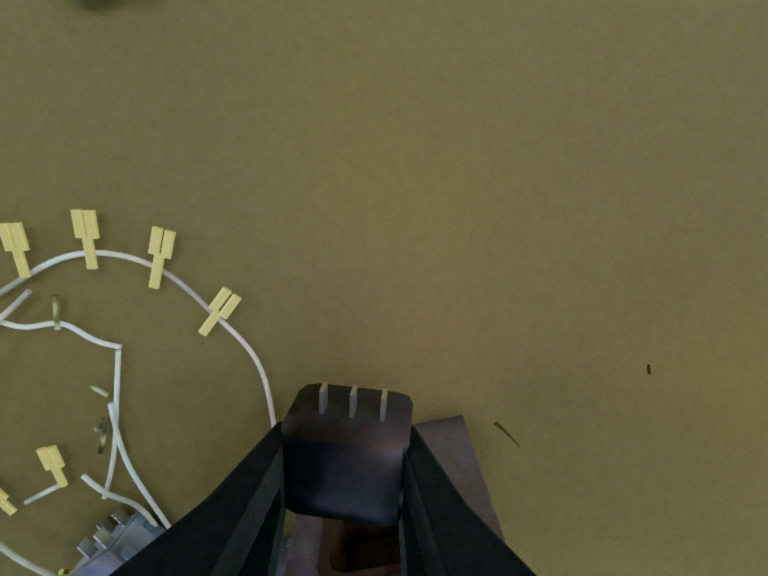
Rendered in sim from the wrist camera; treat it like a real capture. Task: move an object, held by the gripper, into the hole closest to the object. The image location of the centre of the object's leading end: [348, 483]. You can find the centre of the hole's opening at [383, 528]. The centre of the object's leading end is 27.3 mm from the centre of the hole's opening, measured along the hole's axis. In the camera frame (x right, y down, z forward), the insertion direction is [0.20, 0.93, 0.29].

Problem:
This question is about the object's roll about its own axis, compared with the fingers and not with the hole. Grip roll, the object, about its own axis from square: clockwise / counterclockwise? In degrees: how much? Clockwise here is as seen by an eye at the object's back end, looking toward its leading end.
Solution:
Clockwise, 9°
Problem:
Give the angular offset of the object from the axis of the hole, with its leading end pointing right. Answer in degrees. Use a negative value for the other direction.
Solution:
-13
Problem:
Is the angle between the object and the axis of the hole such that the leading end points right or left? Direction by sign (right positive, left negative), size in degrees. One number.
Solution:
-13
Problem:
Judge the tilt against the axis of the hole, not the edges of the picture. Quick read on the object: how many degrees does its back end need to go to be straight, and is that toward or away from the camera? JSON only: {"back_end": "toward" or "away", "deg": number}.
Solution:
{"back_end": "away", "deg": 7}
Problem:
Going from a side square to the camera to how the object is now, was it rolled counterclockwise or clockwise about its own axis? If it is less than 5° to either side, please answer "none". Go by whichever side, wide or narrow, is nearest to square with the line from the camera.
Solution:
Clockwise
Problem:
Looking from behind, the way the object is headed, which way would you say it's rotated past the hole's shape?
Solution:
Clockwise.
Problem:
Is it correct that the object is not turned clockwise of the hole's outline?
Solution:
No
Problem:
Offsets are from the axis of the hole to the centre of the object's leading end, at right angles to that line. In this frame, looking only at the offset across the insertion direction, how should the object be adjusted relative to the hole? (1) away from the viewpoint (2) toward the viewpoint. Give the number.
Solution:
1
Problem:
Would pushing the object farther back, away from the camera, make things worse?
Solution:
No
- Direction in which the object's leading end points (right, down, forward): [-0.05, 0.93, 0.35]
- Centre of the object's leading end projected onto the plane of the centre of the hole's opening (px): [371, 565]
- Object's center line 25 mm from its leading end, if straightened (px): [324, 397]
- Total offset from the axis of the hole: 11.6 mm
